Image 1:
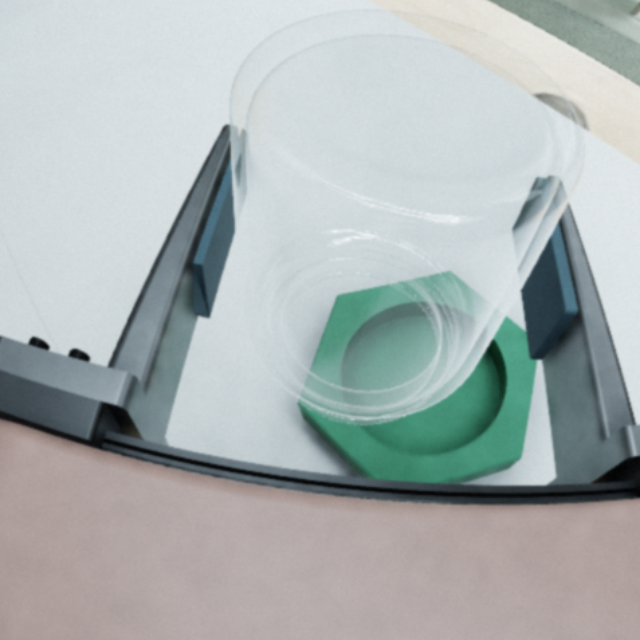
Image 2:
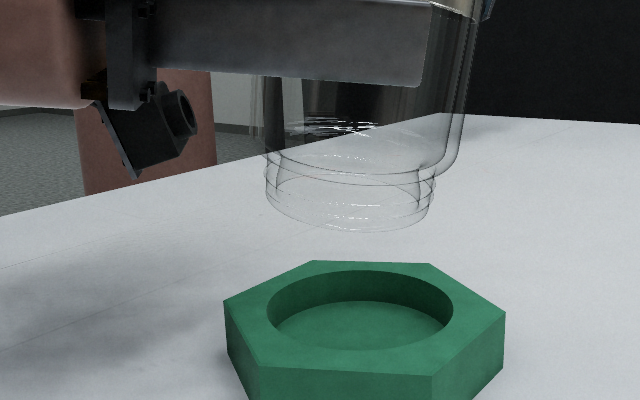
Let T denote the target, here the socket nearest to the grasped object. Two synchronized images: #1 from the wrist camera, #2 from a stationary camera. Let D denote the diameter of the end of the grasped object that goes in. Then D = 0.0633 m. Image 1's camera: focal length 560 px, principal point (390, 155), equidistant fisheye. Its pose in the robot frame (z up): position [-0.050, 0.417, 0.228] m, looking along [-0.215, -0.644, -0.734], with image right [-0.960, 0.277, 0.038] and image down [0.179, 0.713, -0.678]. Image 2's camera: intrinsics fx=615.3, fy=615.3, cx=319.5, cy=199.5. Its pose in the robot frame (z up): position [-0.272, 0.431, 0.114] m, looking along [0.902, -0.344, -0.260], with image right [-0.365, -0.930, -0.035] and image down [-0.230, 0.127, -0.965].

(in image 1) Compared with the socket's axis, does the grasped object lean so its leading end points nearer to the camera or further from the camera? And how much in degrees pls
Nearer, 7°
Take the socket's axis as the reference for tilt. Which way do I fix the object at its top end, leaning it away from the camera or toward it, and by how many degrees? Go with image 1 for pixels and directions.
Toward the camera, 7°
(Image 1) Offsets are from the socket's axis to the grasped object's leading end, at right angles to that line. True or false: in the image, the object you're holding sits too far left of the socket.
True
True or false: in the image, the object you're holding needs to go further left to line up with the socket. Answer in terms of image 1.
False
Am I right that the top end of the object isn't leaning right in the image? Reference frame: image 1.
No
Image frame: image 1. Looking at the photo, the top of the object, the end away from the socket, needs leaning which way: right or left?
left
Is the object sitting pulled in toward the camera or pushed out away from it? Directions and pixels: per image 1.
Pulled in toward the camera, 3.0 mm.
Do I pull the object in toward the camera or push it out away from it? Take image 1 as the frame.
Push it out away from the camera, 3.0 mm.
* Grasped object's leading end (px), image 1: (358, 342)
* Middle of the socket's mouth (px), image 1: (424, 374)
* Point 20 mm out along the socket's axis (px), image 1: (429, 355)
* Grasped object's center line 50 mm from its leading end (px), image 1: (380, 249)
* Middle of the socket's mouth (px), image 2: (358, 304)
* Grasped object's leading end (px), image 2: (346, 200)
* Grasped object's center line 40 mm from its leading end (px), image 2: (358, 94)
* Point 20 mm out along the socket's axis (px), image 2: (357, 250)
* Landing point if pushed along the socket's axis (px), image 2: (348, 277)
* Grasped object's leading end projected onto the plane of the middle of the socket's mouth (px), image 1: (359, 374)
